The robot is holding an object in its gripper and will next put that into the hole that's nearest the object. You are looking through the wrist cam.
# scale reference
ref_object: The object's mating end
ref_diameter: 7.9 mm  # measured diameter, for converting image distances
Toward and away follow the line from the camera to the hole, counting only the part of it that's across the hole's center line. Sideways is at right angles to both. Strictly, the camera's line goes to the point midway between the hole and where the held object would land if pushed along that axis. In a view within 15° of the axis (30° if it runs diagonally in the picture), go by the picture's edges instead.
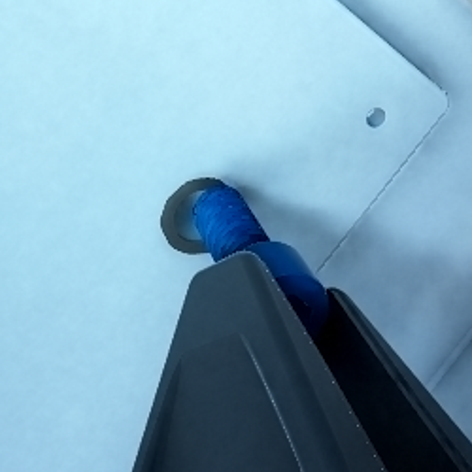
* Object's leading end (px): (216,208)
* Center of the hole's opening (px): (200,216)
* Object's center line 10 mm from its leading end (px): (237,243)
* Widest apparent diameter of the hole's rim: 58 px
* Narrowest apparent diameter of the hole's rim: 48 px
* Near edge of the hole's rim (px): (189,194)
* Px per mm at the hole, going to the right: 6.6
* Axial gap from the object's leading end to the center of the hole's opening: 0.5 cm
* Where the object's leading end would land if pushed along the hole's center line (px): (208,192)
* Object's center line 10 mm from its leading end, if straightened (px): (236,244)
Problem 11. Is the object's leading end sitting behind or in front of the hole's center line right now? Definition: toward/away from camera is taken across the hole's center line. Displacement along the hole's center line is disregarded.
In front
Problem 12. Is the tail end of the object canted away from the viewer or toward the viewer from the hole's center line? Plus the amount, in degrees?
0 degrees
